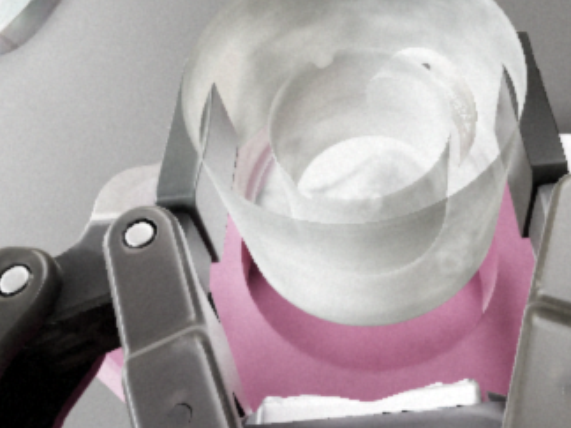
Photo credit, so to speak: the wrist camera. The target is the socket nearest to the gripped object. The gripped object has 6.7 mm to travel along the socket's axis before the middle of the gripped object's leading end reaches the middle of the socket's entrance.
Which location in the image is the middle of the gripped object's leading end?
(369, 200)
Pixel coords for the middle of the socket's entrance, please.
(370, 239)
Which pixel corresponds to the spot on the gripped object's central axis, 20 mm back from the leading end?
(363, 154)
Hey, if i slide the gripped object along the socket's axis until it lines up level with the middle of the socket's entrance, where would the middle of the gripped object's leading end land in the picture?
(368, 216)
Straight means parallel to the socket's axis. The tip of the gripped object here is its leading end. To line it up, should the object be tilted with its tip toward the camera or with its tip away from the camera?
Tilt it 7° with its tip toward the camera.
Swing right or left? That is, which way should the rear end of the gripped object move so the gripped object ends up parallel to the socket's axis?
Right
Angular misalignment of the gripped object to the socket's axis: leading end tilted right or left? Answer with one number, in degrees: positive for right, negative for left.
6
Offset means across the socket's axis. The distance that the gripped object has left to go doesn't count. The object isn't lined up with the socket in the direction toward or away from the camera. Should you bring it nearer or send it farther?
Nearer
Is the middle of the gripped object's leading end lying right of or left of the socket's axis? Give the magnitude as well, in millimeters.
1.1 mm left
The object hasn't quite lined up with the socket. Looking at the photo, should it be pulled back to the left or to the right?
It should be pulled back to the right.
